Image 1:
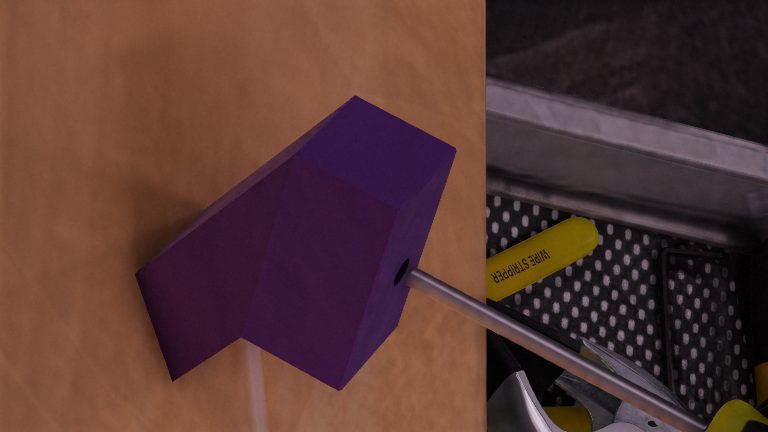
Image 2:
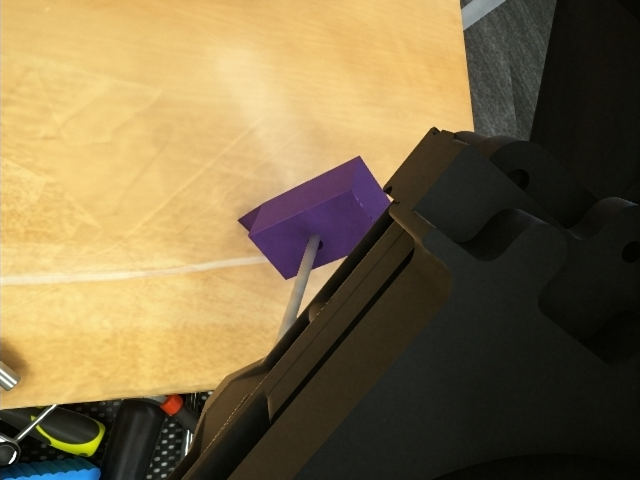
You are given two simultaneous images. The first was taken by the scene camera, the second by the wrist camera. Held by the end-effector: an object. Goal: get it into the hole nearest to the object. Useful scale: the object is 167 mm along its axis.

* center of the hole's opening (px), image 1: (401, 272)
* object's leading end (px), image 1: (407, 274)
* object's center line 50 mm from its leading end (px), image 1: (597, 374)
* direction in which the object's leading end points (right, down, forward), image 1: [-0.86, -0.45, 0.24]
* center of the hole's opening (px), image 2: (315, 244)
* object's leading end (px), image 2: (315, 236)
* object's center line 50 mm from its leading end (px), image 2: (290, 318)
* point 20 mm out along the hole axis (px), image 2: (305, 273)
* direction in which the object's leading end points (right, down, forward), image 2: [0.18, -0.60, 0.78]
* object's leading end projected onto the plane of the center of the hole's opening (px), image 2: (317, 232)
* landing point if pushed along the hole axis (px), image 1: (396, 268)
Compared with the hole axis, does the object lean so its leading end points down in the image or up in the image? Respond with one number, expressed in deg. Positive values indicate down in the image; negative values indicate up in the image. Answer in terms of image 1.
0.5
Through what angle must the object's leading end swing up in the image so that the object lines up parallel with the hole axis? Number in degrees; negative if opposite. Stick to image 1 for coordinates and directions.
0.5
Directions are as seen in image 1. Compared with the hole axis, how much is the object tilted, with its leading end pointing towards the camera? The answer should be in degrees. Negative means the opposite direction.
-1.4
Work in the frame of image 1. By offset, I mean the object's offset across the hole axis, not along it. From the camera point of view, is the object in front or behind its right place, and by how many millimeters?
In front, 6.8 mm
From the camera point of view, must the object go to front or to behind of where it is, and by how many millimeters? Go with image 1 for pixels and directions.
To behind, 6.8 mm
